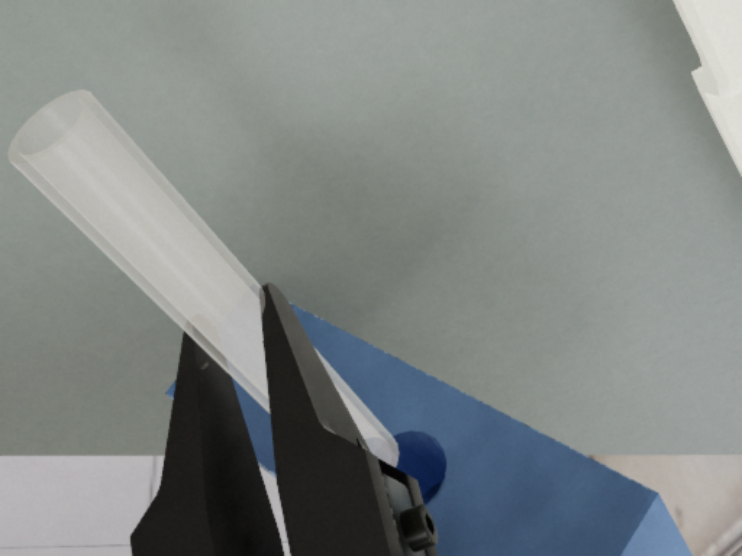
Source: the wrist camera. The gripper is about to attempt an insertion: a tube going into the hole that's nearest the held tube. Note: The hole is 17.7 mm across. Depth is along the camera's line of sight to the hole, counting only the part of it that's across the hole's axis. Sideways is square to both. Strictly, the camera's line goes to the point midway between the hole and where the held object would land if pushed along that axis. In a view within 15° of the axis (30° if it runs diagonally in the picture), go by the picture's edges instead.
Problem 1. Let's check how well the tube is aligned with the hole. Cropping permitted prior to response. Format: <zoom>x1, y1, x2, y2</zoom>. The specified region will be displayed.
<zoom>270, 356, 470, 556</zoom>
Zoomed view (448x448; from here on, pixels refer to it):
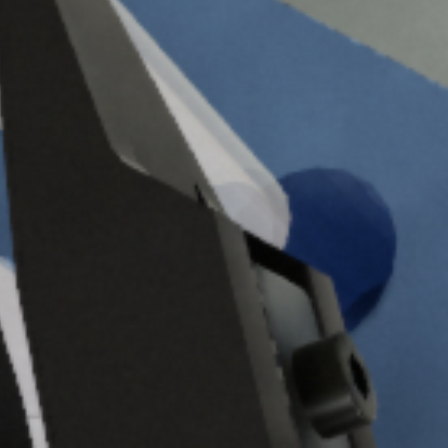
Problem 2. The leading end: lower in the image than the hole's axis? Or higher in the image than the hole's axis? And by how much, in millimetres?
Lower, 3.5 mm
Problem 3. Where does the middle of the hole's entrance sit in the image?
[304, 258]
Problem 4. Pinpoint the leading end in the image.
[220, 234]
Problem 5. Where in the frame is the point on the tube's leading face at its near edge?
[264, 277]
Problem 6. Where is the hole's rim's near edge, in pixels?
[367, 318]
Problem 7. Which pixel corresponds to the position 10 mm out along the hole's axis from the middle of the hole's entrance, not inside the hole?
[255, 210]
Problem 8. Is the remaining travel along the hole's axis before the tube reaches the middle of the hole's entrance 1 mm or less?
No
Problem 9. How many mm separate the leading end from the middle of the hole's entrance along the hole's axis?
11.6 mm
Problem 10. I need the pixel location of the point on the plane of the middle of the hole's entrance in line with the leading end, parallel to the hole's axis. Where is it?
[278, 288]
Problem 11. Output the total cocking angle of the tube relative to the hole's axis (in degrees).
4°
